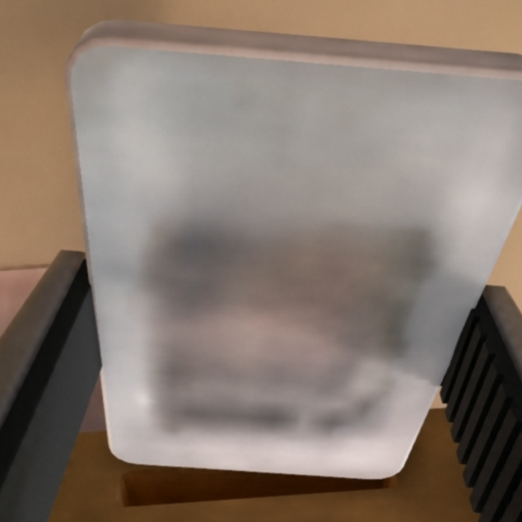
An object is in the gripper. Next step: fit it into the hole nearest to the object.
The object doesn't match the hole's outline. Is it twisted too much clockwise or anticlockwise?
clockwise

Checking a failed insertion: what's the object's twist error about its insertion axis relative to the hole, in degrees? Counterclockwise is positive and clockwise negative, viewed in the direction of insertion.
-5°

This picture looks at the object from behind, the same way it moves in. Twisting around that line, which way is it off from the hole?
Clockwise.

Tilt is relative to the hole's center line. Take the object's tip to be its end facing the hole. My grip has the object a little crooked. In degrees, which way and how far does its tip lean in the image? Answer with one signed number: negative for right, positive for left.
6°

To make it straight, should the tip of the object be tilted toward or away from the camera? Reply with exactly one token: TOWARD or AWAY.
TOWARD

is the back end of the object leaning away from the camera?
no

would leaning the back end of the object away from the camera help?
yes
